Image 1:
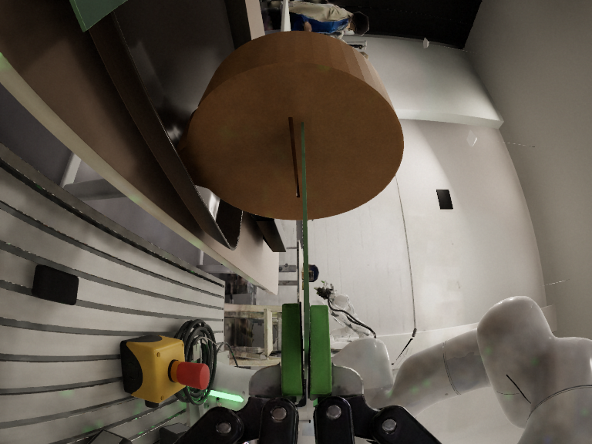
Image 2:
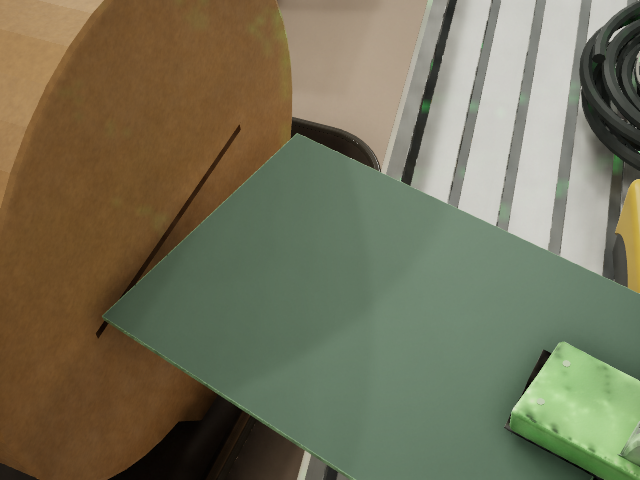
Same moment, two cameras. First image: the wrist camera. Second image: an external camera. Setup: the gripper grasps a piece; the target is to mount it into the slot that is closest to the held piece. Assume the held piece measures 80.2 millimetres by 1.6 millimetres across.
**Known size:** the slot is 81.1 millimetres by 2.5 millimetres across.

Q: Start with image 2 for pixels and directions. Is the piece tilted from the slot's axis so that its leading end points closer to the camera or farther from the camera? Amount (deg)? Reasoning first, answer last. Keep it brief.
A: If it were straight, the piece would be seen about 65° from end-on
It's seen about 57° from end-on
Its back end leans 65 - 57 = 8° closer to the camera, so its leading end points farther from the camera
Final answer: farther, 8°
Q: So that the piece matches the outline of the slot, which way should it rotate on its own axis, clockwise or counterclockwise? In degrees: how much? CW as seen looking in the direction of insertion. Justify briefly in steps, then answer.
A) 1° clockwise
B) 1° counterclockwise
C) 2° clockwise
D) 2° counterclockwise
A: Across its leading end, its midline runs from (102, 317) to (297, 134)
Matched to the slot, that would run from (103, 320) to (296, 131)
So it's rolled about 2° clockwise
Final answer: D
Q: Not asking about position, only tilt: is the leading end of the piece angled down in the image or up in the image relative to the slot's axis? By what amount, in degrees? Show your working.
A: Leading end at (206, 219)
50 mm back along its center line: (355, 300)
If it were straight, that would be at (376, 272)
The difference has a component of 33.6 px down in the image
At about 3.95 px/mm, that's 33.6 / 3.95 = 8.5 mm
Its back end leans asin(8.5 / 50) = 10° that way, so its leading end points up in the image
Final answer: up, 10°
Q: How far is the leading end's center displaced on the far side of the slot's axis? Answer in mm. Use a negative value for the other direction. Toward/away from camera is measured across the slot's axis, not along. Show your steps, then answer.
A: Image 2: leading end at (206, 219), slot at (174, 223)
Image 1: leading end at (303, 175), slot at (295, 163)
Let g be the gap along the axis, d the offset away from image 2's camera, and s the offset downward in image 2
s ≈ -3.6 mm
In image 2 it looks 8.1 mm out along the axis: 0.89 g + 0.45 d = 8.1
In image 1 it looks 5.8 mm across the axis (right is positive): -0.78 d - 0.63 s = 5.8
Solving: g = 11.4 mm, d = -4.5 mm
Final answer: -4.5
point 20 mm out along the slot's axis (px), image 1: (294, 185)
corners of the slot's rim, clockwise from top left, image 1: (288, 117), (292, 117), (299, 197), (296, 197)
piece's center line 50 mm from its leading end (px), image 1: (304, 230)
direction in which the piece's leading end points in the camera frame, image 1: [0.01, -0.72, 0.70]
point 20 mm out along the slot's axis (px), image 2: (237, 242)
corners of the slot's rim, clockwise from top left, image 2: (239, 123), (240, 129), (98, 339), (95, 333)
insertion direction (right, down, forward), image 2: [-0.91, -0.28, 0.32]
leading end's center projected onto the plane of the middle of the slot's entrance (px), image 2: (170, 208)
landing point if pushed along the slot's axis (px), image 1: (303, 163)
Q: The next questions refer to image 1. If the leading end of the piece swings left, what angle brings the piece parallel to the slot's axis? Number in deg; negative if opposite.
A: 0
